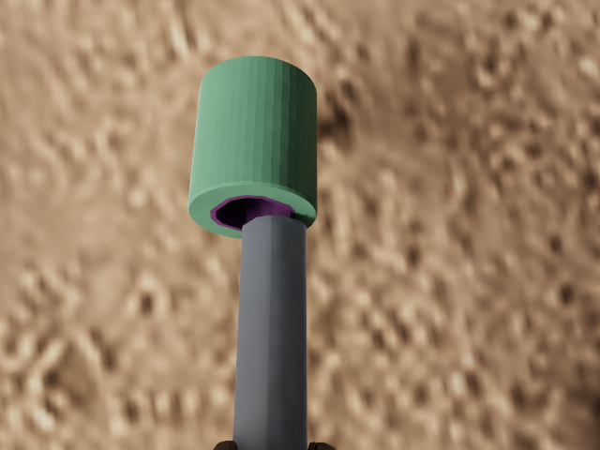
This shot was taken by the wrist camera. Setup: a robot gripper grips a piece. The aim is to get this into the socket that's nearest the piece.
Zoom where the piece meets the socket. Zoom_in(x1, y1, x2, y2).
zoom_in(130, 150, 430, 450)
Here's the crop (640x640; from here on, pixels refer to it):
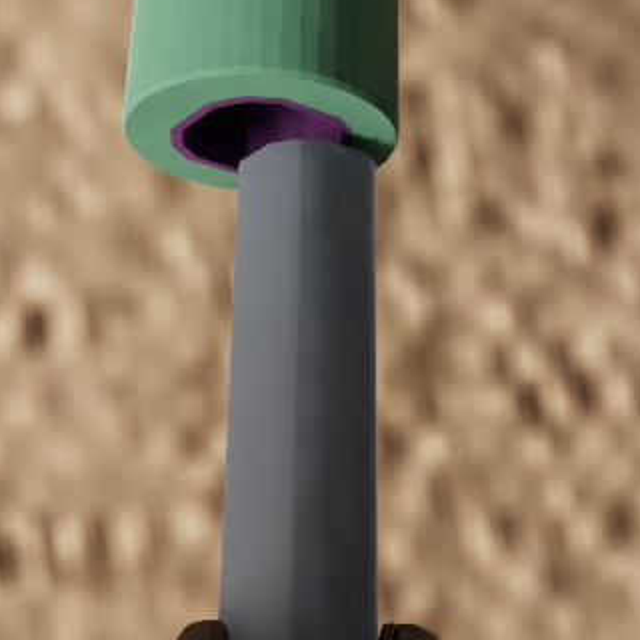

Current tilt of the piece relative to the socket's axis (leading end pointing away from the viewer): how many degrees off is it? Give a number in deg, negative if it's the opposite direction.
-1

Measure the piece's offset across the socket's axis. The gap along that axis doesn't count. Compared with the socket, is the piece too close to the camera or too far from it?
Too far

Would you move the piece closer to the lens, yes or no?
Yes

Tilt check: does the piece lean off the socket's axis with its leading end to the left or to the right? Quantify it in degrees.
left, 1°

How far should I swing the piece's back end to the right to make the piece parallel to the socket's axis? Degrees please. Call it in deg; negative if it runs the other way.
-1

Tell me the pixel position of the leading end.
(306, 168)

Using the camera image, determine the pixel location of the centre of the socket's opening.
(261, 139)

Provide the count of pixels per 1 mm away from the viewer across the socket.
4.8

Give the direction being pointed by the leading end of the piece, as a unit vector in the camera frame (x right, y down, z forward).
[0.00, -0.91, 0.41]

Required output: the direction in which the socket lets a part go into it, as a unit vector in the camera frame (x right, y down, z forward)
[0.01, -0.91, 0.42]

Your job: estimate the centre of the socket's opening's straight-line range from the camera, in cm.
10.7 cm

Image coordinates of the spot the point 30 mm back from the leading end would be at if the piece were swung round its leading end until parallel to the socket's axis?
(296, 507)

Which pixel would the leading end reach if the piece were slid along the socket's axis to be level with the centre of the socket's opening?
(307, 154)
